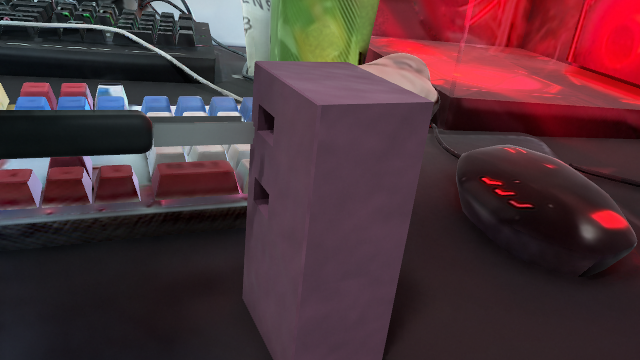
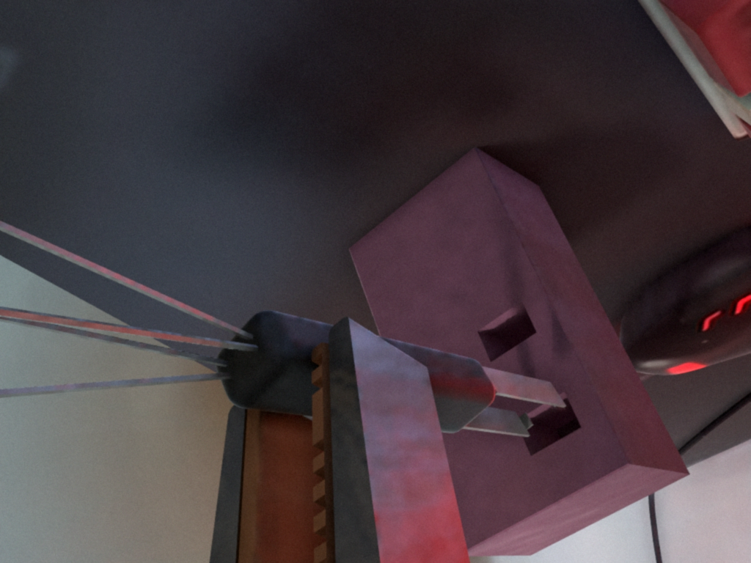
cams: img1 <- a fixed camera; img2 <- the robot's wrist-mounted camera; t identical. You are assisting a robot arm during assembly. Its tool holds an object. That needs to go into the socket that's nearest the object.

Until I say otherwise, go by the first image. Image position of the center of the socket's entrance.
[265, 124]
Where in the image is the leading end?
[248, 129]
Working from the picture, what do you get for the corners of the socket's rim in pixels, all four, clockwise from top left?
[258, 103], [274, 117], [272, 146], [257, 131]
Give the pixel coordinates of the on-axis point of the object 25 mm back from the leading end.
[156, 131]
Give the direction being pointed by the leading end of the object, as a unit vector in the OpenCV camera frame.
[0.89, -0.06, 0.45]
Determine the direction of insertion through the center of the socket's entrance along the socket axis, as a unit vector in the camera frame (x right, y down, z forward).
[0.90, -0.09, 0.43]
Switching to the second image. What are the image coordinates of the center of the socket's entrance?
[547, 424]
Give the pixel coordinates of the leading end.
[540, 409]
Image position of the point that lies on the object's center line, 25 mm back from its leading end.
[473, 397]
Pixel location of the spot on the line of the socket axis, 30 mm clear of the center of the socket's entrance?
[466, 406]
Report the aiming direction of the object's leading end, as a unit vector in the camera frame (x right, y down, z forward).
[0.63, 0.20, 0.75]
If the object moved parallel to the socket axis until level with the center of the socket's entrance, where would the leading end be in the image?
[550, 412]
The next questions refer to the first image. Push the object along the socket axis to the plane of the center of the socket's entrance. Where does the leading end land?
[263, 128]
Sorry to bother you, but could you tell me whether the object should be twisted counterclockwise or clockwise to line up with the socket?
Clockwise
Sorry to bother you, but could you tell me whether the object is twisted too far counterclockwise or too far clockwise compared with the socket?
Counterclockwise
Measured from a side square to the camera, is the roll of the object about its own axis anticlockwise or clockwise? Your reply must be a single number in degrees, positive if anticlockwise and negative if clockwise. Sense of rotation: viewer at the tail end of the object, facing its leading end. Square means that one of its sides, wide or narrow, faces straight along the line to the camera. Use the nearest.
-11
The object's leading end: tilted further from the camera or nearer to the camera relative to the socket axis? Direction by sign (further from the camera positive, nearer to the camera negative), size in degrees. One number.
1
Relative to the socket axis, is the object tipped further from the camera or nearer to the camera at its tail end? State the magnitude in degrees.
1° nearer
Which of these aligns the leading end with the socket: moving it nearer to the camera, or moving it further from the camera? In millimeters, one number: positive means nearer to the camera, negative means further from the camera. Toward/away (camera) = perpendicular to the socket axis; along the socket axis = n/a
2.2
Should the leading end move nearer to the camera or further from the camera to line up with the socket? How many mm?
2.2 mm nearer
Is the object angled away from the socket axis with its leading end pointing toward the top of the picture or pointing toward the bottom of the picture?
down
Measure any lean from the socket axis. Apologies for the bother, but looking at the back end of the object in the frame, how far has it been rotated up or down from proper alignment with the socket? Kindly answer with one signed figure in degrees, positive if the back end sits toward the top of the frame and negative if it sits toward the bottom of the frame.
+2°
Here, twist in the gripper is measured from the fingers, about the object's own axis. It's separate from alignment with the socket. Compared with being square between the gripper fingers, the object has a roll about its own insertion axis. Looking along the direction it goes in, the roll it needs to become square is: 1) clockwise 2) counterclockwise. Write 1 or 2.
1
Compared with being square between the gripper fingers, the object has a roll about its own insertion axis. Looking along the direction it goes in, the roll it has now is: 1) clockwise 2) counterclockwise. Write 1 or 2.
2
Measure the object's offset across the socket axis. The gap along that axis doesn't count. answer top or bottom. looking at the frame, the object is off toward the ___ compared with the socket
bottom
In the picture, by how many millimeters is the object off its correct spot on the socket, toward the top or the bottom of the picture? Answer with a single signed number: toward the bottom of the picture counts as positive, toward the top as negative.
+1.1 mm
